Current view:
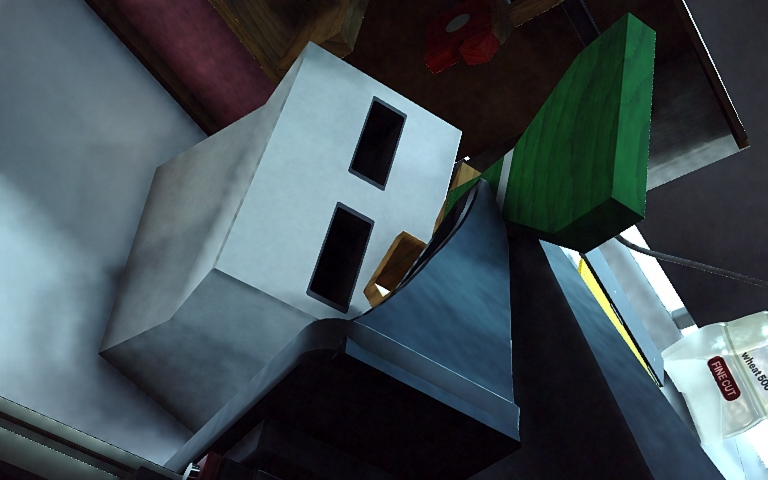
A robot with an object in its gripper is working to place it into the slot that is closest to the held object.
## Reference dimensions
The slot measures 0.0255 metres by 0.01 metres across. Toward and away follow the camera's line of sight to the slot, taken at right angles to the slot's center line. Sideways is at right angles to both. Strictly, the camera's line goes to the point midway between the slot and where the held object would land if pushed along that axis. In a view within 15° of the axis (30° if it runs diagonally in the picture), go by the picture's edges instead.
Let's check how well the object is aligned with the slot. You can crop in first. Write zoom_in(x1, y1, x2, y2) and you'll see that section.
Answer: zoom_in(240, 110, 580, 450)
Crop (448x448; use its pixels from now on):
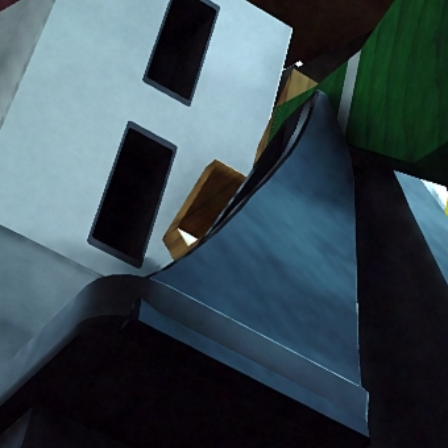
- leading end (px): (177, 247)
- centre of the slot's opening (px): (134, 192)
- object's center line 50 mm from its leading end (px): (347, 123)
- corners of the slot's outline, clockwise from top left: (129, 126), (173, 150), (139, 261), (91, 237)
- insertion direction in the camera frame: [-0.48, 0.42, 0.77]
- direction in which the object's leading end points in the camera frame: [-0.51, 0.42, 0.75]
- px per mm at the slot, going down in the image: 5.4
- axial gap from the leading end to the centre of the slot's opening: 3.0 mm
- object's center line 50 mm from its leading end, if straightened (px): (339, 122)
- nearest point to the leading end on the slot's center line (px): (141, 185)
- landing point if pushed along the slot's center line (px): (170, 253)
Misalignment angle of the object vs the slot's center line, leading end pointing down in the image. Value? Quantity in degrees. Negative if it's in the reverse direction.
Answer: -1
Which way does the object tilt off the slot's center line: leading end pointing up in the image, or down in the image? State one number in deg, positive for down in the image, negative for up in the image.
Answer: -1
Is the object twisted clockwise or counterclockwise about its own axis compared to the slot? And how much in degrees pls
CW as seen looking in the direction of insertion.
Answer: 0 degrees
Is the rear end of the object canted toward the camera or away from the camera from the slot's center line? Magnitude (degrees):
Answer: away, 1 degree
